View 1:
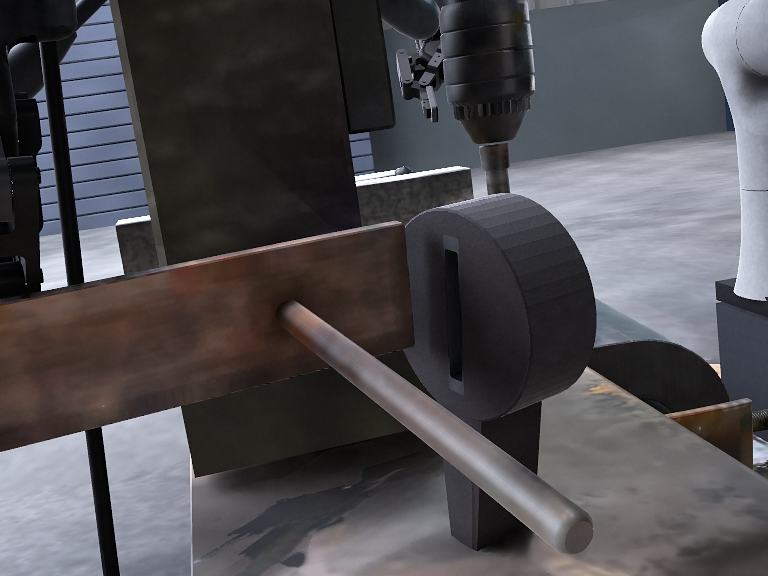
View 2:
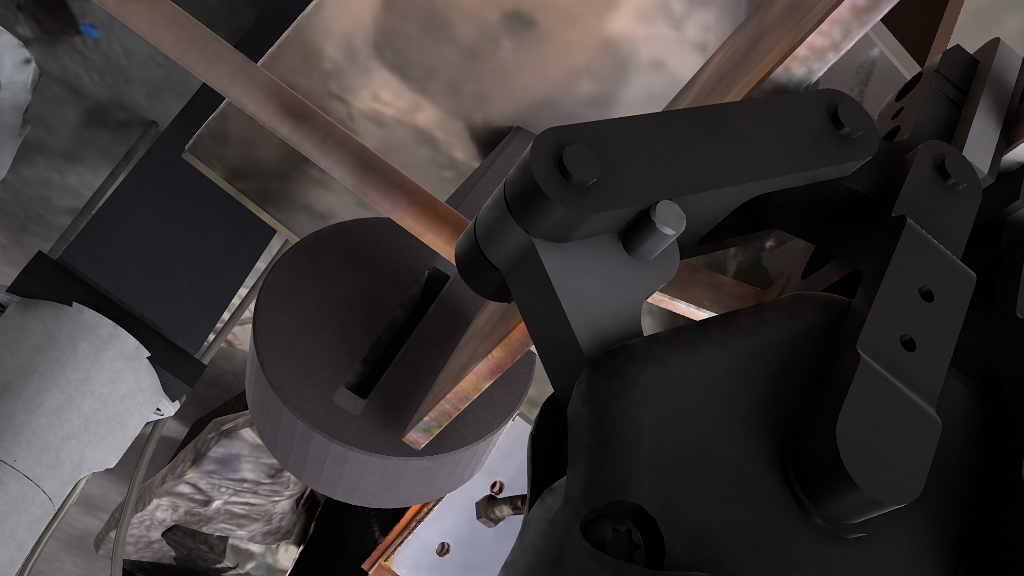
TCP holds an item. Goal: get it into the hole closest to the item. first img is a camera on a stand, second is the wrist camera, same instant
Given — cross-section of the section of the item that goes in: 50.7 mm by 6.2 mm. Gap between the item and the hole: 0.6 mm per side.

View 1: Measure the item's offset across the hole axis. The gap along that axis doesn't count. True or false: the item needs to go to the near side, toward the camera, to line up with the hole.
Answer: True

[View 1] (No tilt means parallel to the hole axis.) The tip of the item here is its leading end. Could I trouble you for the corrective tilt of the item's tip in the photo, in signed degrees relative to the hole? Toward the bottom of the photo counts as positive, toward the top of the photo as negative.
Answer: -3°

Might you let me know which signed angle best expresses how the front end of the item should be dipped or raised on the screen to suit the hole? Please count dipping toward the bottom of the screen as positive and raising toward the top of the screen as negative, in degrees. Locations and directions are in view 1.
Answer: -3°

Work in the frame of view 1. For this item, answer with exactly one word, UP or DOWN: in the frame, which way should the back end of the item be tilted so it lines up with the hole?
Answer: DOWN

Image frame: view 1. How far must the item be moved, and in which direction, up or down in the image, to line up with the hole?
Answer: 17 mm down

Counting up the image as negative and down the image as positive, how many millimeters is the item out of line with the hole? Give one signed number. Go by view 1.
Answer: -17 mm

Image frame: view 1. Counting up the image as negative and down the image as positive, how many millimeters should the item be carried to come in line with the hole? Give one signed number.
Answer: +17 mm

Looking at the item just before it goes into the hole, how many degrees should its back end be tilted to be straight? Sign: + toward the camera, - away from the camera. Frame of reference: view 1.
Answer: +10°
